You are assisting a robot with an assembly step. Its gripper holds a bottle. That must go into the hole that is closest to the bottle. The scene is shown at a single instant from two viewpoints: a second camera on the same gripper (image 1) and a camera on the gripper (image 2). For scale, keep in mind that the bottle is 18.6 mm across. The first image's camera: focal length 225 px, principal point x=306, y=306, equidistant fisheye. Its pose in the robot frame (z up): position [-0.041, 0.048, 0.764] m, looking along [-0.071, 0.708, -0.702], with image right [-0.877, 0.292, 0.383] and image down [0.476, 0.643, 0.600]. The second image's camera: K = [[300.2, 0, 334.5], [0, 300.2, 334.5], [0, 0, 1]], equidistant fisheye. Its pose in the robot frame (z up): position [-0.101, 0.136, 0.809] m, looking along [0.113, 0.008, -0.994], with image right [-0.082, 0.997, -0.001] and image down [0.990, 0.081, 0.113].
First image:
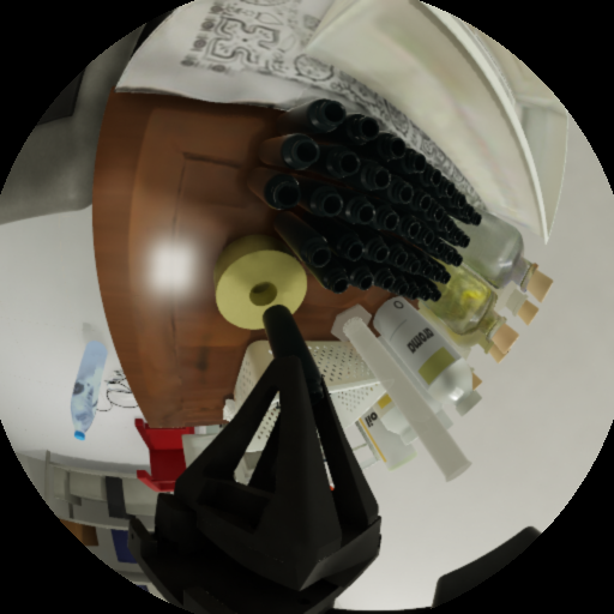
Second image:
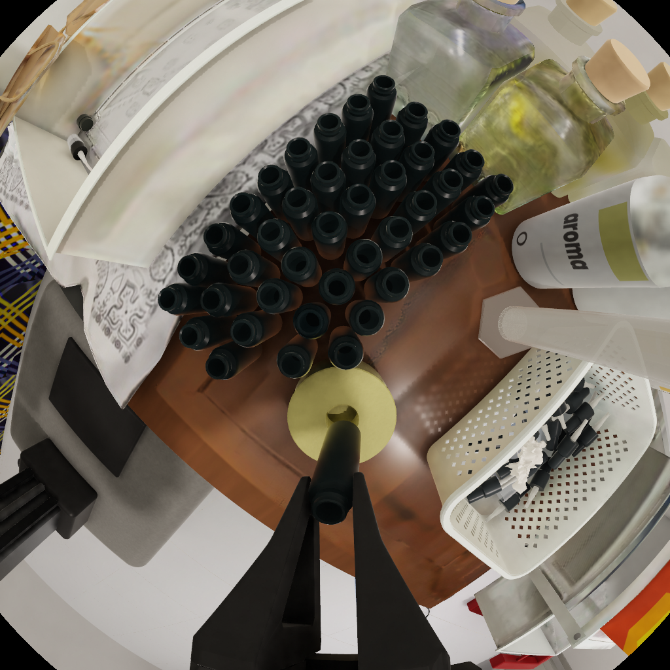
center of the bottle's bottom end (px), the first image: x=276, y=316
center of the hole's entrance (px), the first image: x=263, y=294
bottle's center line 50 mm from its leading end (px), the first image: x=300, y=376
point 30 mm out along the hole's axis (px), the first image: x=275, y=321
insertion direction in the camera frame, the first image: [-0.38, -0.60, 0.70]
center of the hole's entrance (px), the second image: x=342, y=419
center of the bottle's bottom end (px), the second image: x=343, y=435
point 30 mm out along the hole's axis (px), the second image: x=343, y=441
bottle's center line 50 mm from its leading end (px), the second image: x=333, y=490
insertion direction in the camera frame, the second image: [0.00, -0.11, 0.99]
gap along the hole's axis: 27 mm
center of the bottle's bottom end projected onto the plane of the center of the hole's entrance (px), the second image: x=342, y=417
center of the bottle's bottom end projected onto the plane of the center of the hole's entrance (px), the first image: x=265, y=293

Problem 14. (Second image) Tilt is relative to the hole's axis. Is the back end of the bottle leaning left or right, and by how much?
Left, 6°

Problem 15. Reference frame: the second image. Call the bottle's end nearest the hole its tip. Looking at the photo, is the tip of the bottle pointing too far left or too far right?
It's pointing too far right.

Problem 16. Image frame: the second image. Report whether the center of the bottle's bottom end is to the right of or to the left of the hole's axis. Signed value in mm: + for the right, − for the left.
0

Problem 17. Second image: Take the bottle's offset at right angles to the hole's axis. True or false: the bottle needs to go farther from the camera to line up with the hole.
True

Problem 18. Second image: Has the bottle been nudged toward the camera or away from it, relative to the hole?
Toward it
